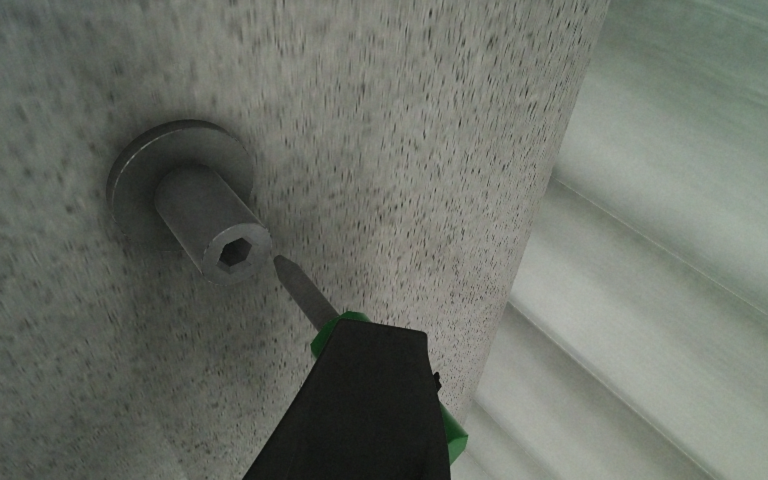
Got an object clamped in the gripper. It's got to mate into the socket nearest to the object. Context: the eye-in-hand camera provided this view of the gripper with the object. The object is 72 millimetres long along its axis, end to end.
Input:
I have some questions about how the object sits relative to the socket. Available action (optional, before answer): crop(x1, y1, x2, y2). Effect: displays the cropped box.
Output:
crop(190, 140, 390, 340)
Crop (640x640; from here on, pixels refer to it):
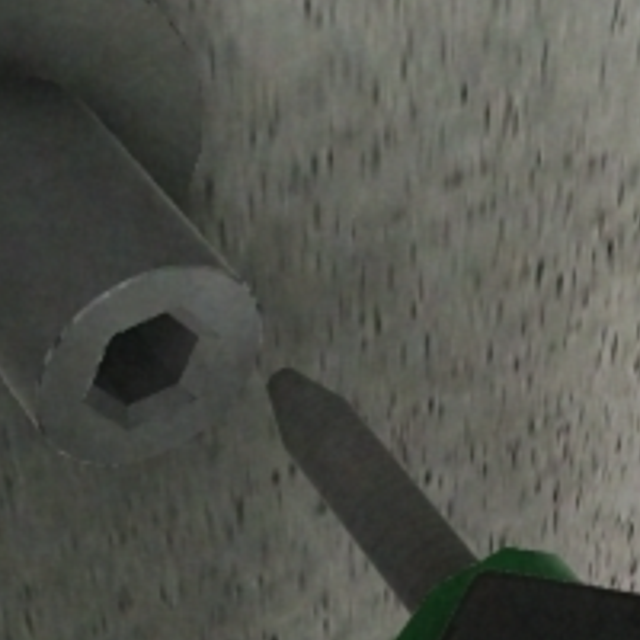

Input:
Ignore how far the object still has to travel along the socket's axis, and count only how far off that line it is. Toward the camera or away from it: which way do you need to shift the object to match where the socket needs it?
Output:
Toward

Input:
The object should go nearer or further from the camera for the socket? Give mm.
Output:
Nearer, 4 mm.
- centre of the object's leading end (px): (280, 379)
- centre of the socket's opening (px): (154, 369)
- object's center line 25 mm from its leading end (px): (427, 565)
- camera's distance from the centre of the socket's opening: 16.0 cm
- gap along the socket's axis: 7 mm
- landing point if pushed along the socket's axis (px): (242, 335)
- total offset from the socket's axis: 9 mm
